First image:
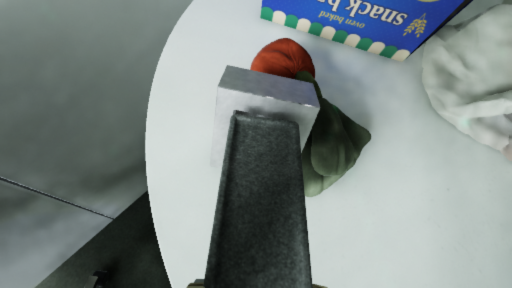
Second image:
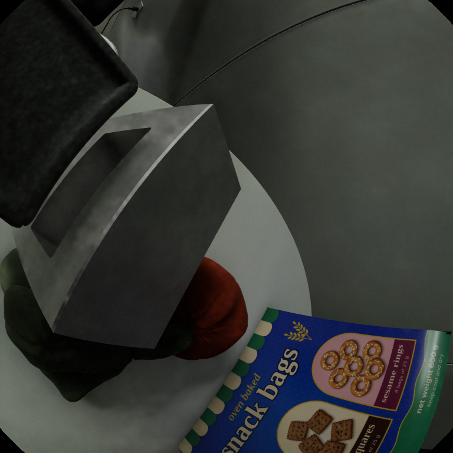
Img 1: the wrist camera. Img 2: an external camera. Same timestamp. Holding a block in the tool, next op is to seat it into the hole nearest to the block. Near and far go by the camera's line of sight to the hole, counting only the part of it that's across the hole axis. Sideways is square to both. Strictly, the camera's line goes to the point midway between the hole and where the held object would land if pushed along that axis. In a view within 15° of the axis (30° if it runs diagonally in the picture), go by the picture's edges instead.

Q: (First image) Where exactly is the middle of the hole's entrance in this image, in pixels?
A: (261, 133)
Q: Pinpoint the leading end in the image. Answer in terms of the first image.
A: (262, 131)
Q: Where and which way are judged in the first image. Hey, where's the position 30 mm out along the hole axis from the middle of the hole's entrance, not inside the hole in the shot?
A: (259, 158)
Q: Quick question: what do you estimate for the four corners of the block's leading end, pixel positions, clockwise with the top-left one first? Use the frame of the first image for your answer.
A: (233, 112), (297, 120), (287, 147), (231, 140)
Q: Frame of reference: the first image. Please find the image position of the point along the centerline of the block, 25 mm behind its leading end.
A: (261, 158)
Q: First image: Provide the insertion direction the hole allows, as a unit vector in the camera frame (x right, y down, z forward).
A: [0.06, -0.62, 0.79]
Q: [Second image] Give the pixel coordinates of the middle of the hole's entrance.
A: (79, 179)
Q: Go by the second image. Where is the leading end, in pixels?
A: (72, 157)
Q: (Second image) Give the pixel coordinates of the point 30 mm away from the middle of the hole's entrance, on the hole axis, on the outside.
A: (25, 116)
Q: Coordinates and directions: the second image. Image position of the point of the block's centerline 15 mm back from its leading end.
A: (38, 125)
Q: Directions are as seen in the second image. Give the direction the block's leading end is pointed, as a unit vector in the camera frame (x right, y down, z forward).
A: [0.47, 0.52, 0.72]
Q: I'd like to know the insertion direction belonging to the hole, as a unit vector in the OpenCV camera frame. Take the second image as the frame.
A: [0.25, 0.52, 0.82]
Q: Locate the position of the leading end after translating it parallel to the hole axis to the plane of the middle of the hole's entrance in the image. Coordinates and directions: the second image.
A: (92, 179)
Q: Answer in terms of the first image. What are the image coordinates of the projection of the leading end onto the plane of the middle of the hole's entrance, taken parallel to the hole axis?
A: (263, 123)
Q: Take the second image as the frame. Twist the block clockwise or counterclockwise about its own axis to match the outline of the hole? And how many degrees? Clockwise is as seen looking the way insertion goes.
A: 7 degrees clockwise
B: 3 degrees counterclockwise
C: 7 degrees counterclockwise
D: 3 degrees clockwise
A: D
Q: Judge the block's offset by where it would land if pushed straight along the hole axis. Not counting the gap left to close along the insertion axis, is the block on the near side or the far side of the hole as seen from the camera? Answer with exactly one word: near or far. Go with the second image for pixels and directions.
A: near
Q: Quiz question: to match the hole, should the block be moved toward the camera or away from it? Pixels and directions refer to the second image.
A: Away from it
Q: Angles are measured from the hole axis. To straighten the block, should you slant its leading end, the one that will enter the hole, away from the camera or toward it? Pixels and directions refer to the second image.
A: away
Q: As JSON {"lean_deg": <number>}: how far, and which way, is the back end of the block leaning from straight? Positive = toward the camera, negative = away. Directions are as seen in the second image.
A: {"lean_deg": -12}
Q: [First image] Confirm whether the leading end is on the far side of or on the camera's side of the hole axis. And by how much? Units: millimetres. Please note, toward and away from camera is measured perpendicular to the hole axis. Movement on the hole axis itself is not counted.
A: 9.7 mm to the camera's side
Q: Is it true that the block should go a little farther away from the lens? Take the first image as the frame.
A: Yes
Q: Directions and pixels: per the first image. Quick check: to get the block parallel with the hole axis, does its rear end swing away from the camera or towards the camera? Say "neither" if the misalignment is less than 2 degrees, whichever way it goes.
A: Towards
